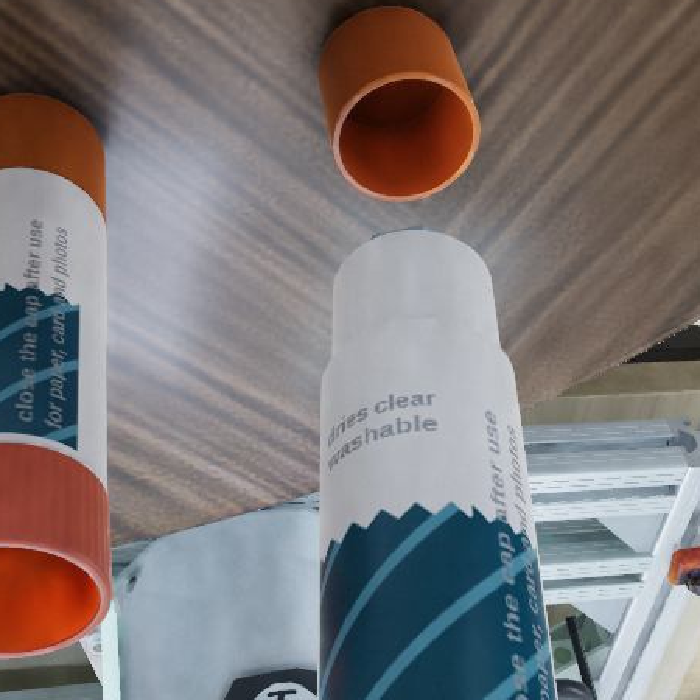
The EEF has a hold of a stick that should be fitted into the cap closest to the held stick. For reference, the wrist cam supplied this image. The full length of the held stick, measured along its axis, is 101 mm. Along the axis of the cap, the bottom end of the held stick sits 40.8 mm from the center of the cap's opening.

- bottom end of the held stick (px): (411, 274)
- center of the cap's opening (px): (406, 140)
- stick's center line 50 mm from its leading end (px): (427, 550)
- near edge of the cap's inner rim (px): (390, 81)
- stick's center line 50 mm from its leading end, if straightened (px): (482, 542)
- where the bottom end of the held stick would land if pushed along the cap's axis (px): (370, 120)

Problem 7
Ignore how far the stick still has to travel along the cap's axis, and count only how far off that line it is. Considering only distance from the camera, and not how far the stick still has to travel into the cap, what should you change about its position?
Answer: Move it farther from the camera

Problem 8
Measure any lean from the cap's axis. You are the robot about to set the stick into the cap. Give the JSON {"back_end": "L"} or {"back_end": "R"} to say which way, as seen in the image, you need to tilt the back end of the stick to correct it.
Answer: {"back_end": "R"}

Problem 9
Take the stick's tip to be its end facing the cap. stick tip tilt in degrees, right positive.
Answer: 8
